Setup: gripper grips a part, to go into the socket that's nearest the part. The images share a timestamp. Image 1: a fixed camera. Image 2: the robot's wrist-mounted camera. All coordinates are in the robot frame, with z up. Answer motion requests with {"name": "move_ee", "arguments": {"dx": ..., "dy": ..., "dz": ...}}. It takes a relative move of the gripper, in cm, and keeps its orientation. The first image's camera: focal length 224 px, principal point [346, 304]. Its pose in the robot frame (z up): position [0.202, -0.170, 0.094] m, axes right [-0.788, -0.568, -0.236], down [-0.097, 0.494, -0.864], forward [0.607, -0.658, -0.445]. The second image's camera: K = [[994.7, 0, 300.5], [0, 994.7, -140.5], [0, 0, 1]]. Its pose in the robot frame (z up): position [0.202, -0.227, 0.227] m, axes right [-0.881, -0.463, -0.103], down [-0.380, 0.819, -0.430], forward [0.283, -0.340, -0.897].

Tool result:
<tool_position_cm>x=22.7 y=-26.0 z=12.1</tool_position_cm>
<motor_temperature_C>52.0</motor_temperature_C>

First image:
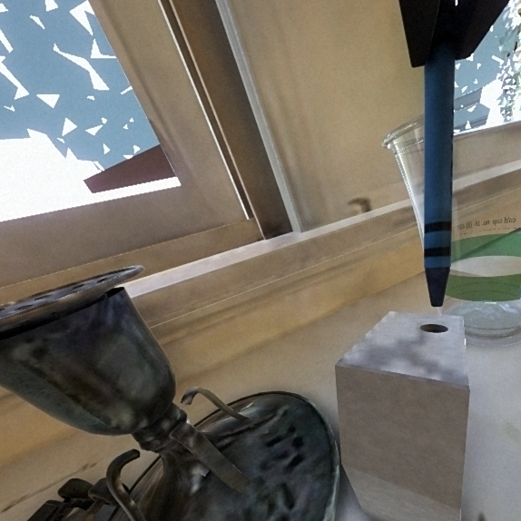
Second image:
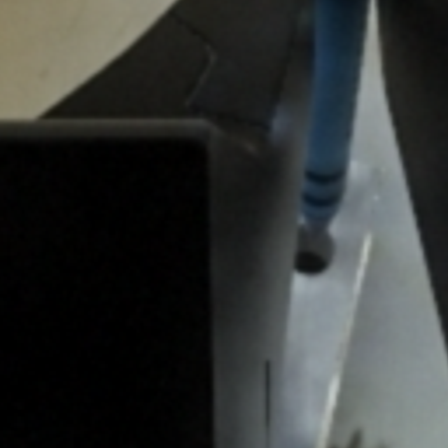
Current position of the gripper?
x=22.7 y=-26.0 z=12.1
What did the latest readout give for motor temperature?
52.0 C
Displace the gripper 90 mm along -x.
{"name": "move_ee", "arguments": {"dx": -9.0, "dy": 0.0, "dz": 0.0}}
